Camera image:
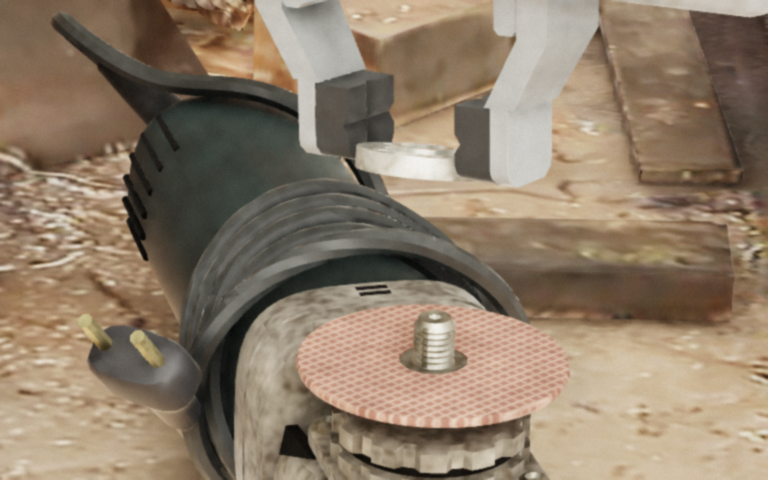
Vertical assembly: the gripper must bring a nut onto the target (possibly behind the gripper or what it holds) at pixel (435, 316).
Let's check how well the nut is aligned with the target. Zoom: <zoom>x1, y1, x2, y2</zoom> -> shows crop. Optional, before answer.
<zoom>240, 40, 570, 370</zoom>
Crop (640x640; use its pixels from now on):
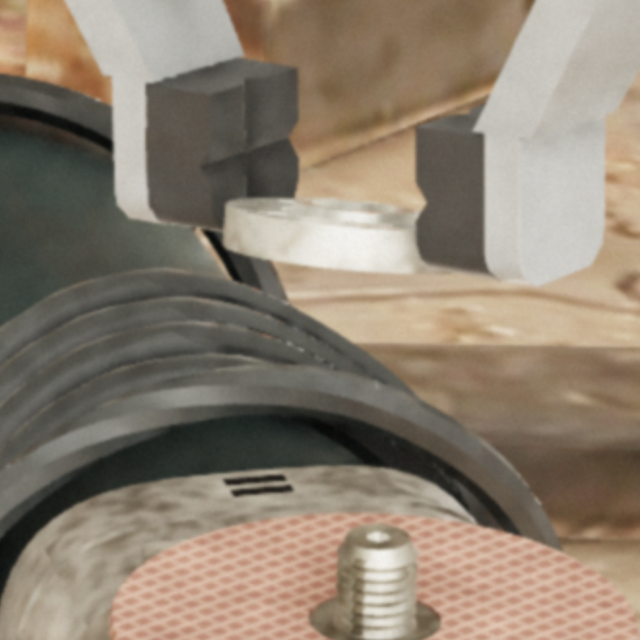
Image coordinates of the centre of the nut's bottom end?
[349, 256]
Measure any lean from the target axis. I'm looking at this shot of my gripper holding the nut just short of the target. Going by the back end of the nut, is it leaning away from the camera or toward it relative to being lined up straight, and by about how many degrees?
Away from the camera, 15°
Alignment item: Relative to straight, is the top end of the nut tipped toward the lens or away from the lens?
The top end is tipped 15° away from the lens.
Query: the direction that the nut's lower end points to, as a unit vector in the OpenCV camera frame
[-0.09, 0.99, 0.13]
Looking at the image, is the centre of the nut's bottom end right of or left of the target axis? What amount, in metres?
0.0047 m left
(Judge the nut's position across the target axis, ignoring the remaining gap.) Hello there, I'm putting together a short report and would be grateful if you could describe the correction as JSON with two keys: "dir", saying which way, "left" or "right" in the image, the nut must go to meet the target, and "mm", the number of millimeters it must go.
{"dir": "right", "mm": 4.7}
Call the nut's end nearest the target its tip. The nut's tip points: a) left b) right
a
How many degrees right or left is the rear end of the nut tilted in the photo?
3° right.
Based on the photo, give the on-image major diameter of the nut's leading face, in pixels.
254
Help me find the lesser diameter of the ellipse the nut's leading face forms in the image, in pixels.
27
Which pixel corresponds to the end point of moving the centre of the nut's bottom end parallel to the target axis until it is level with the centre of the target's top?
[339, 533]
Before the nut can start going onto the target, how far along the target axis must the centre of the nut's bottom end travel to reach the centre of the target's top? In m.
0.0355 m
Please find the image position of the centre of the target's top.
[378, 537]
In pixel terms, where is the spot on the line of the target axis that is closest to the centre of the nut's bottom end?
[389, 260]
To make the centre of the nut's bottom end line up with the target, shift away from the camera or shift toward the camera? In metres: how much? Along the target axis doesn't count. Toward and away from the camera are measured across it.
0.0006 m toward
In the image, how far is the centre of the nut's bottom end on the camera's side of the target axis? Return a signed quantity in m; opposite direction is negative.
-0.0006
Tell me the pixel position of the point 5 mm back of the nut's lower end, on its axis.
[353, 214]
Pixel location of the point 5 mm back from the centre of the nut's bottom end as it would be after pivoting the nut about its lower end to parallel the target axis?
[351, 216]
